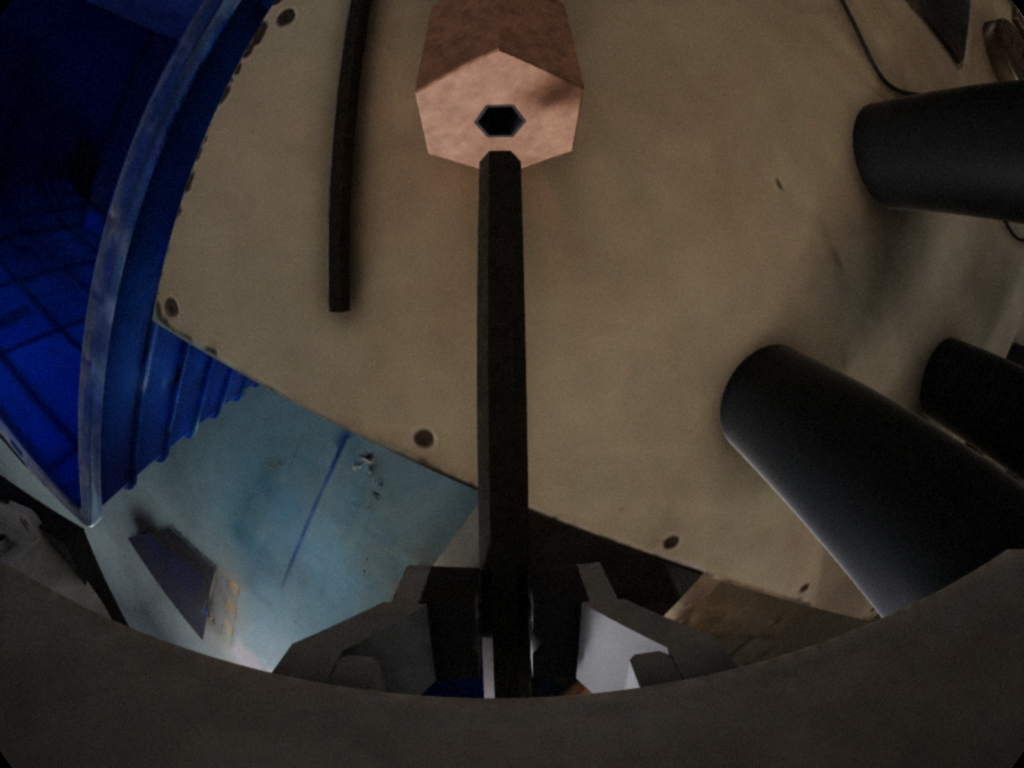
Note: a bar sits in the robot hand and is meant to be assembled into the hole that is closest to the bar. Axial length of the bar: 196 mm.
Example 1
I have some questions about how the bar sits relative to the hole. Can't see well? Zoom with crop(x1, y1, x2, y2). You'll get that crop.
crop(350, 20, 600, 270)
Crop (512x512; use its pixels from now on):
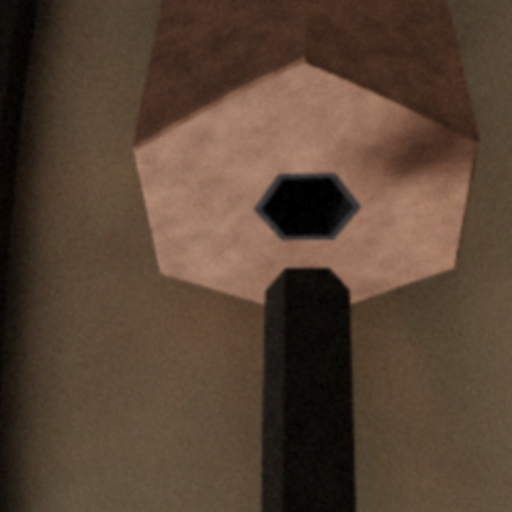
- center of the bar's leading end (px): [307, 290]
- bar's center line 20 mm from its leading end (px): [308, 429]
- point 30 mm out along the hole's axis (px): [311, 383]
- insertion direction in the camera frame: [-0.03, -0.97, 0.22]
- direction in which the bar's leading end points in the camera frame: [-0.01, -0.99, 0.15]
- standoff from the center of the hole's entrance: 15.3 mm
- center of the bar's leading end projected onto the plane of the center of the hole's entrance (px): [305, 207]
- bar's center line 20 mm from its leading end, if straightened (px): [310, 422]
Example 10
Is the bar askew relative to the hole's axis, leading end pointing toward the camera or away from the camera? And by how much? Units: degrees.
toward, 5°
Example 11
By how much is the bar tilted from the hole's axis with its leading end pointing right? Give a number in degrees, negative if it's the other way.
1
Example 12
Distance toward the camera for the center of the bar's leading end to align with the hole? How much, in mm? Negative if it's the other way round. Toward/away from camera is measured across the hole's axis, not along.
0.0
